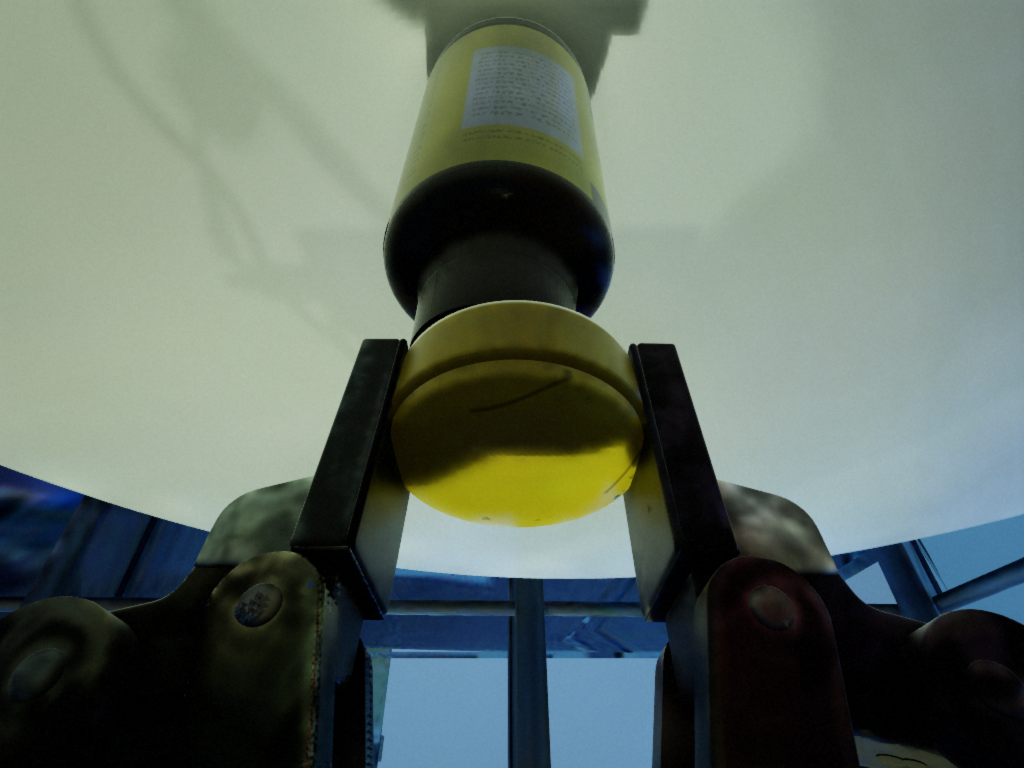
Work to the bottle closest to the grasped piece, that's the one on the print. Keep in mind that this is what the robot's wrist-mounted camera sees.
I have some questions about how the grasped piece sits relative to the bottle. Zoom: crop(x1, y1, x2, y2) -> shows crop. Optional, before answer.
crop(350, 160, 710, 520)
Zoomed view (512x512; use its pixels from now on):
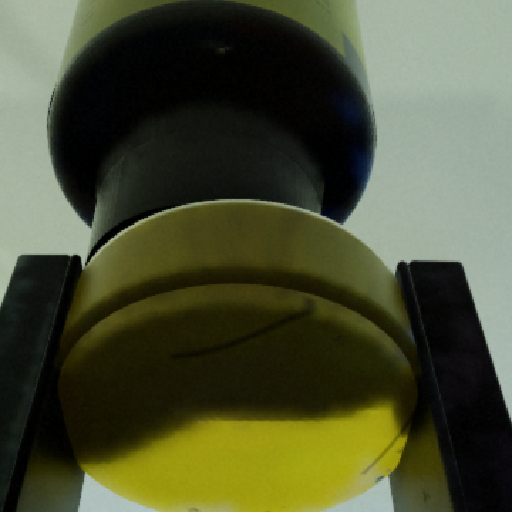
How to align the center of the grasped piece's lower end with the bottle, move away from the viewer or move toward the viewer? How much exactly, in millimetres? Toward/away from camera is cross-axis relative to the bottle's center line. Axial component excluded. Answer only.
2.6 mm away
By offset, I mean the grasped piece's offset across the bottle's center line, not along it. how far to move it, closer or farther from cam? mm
farther, 2.6 mm
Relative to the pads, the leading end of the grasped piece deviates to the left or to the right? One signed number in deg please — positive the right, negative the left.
0
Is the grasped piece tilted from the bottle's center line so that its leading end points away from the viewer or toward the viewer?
Away
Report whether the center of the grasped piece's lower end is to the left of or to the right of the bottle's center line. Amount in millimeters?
4.2 mm right
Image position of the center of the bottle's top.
(205, 292)
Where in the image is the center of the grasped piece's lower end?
(237, 334)
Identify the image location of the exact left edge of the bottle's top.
(83, 289)
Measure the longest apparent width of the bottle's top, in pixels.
243
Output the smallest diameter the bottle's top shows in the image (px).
158
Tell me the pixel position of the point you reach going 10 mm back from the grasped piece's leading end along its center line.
(236, 399)
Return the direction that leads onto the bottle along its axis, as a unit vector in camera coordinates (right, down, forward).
[0.01, -0.79, 0.61]
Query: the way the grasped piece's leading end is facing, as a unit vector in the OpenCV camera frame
[0.02, -0.71, 0.70]
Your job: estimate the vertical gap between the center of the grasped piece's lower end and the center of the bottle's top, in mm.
8.6
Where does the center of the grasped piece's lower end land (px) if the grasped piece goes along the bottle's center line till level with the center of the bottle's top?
(237, 280)
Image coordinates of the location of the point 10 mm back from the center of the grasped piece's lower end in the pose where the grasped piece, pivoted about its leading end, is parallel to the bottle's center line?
(236, 405)
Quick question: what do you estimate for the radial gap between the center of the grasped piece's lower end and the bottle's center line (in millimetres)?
4.9
